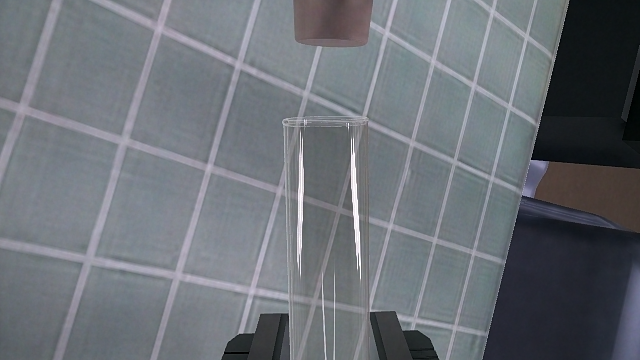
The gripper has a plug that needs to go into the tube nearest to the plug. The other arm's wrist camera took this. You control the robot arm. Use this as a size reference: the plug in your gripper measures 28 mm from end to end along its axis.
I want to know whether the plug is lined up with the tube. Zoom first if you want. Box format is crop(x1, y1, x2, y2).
crop(240, 0, 440, 200)
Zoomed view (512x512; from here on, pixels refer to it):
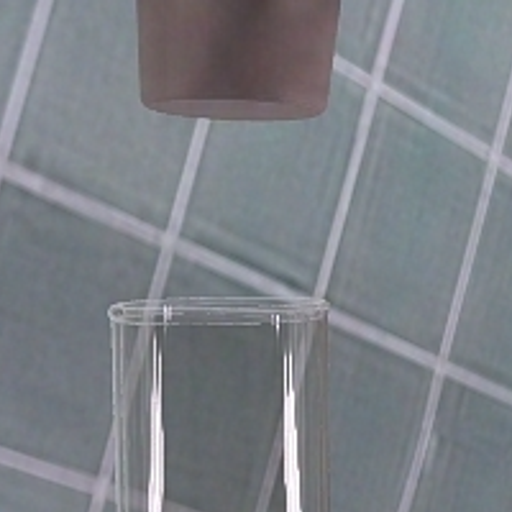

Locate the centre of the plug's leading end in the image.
(233, 111)

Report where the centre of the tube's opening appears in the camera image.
(219, 303)

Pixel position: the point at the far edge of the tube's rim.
(219, 298)

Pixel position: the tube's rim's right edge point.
(315, 301)

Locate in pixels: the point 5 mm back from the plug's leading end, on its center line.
(236, 49)

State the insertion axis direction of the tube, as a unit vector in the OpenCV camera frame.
[0.02, 0.99, 0.15]

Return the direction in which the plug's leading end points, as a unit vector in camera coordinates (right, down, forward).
[-0.04, 0.99, 0.10]

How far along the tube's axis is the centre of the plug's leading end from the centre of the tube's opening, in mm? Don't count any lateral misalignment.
16.1 mm

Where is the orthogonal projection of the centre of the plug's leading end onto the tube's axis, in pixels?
(215, 116)

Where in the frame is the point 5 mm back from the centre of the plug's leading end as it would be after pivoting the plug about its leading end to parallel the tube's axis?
(232, 48)

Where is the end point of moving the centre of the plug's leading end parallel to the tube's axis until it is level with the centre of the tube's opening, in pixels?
(236, 306)

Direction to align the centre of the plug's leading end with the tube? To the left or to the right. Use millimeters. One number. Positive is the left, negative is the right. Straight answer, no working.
+1.5

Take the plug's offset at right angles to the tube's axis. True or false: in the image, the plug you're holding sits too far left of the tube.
False

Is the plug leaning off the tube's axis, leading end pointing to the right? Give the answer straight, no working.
no

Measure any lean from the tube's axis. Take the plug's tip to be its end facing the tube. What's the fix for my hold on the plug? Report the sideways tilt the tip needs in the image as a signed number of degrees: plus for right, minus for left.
4°

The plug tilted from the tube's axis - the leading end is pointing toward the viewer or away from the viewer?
toward

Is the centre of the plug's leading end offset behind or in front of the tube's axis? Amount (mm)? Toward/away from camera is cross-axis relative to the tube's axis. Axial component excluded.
Can't tell exactly from this view: probably between 20.0 mm in front and 1.0 mm in front. I'd look again from closer, or from another side.
